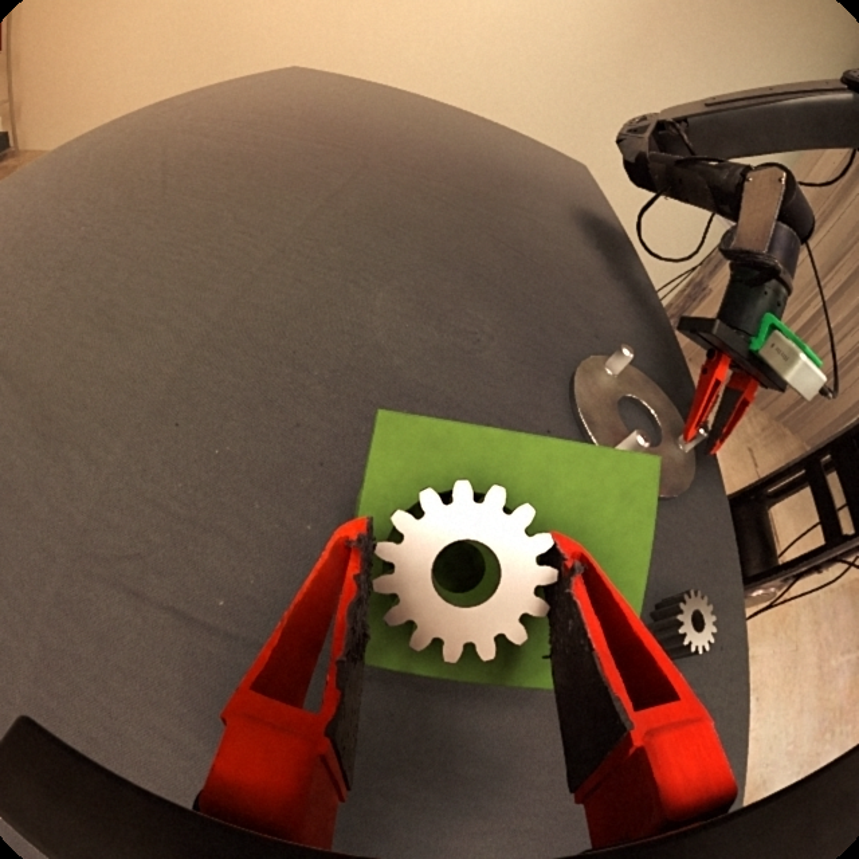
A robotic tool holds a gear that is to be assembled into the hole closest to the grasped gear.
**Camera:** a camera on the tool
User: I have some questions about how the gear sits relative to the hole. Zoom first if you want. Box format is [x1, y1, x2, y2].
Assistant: [310, 440, 620, 750]
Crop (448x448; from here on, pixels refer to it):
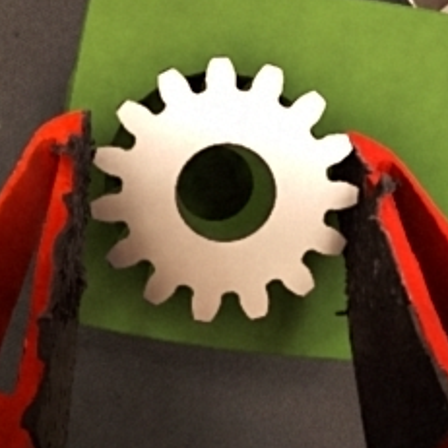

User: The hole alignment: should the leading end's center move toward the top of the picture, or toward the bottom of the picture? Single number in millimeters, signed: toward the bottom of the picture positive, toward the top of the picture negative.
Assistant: -0.3

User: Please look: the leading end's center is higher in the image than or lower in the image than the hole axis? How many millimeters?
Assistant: lower, 0.3 mm

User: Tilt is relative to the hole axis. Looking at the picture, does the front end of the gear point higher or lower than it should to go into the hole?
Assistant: lower

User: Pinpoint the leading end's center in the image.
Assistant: [215, 183]

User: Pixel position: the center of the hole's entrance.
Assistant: [214, 180]

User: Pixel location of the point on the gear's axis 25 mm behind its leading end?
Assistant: [225, 192]

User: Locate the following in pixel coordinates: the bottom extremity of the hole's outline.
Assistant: [213, 285]

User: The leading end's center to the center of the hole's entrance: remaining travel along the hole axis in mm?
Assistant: Hard to tell when looking along the axis: roughly 0 to 11 mm. A side view would help.

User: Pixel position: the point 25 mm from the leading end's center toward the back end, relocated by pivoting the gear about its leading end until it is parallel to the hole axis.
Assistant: [222, 204]

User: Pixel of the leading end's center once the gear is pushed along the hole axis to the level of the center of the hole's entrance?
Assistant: [214, 181]

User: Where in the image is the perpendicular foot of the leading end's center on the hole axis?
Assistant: [214, 181]
